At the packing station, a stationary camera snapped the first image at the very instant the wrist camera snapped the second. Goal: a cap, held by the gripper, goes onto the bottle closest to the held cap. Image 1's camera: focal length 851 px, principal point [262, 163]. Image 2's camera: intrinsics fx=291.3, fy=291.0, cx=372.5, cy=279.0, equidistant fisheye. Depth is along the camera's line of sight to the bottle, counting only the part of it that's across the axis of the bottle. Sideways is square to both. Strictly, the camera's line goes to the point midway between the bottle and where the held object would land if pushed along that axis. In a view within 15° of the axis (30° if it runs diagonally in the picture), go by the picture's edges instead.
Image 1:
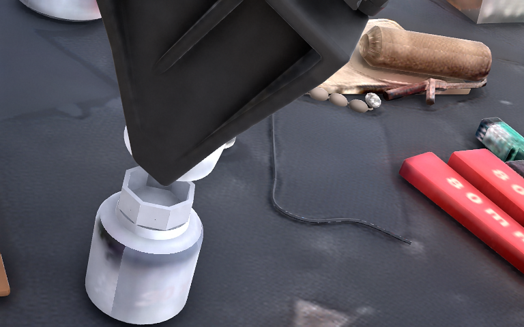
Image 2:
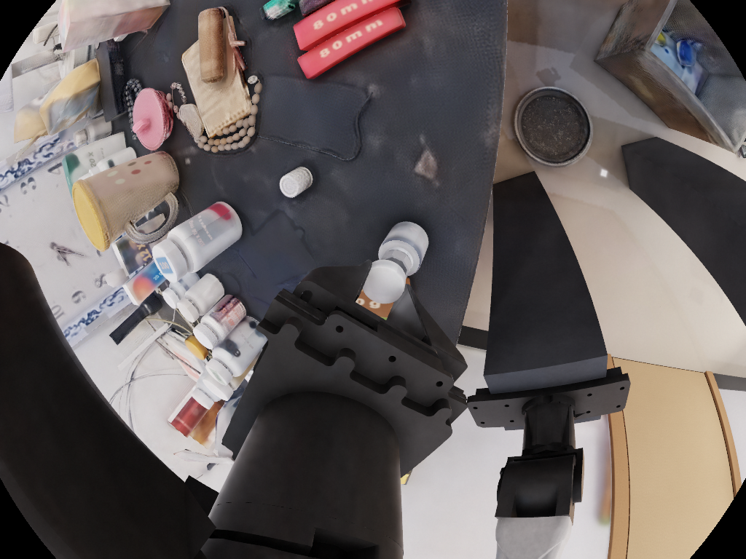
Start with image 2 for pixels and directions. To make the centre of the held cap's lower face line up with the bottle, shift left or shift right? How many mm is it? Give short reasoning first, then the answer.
Leading end at [385, 277], bottle at [393, 269]
Gap along the axis ≈ 11.6 mm
Pushed straight on, it lands at [390, 267]
Its miss has a component of 3.3 px left
Scale that way ≈ 1.48 px/mm
Offset = 3.3 / 1.48 = 2.2 mm
Final answer: 2.2 mm right
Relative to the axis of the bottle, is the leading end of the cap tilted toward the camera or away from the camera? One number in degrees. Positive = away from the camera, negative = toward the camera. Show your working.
If it were straight, the cap would be seen about 41° from end-on
It's seen about 32° from end-on
Its tail end leans 41 - 32 = 9° toward the camera, so its leading end points away from the camera
Final answer: 9
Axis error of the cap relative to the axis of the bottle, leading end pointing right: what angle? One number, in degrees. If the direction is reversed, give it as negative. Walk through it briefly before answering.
Leading end at [385, 277]
10 mm back along its center line: [382, 285]
If it were straight, that would be at [380, 286]
The difference has a component of 1.9 px right
At about 1.62 px/mm, that's 1.9 / 1.62 = 1.2 mm
Its tail end leans asin(1.2 / 10) = 7° that way, so its leading end points left
Final answer: -7
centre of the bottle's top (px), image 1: [159, 185]
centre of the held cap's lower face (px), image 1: [169, 149]
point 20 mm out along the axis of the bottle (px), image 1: [173, 128]
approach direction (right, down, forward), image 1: [-0.25, 0.80, 0.54]
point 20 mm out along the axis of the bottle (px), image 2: [383, 286]
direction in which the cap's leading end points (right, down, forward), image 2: [0.18, -0.51, 0.84]
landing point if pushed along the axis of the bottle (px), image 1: [161, 181]
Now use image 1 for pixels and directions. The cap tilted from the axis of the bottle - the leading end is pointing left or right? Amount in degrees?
9° left
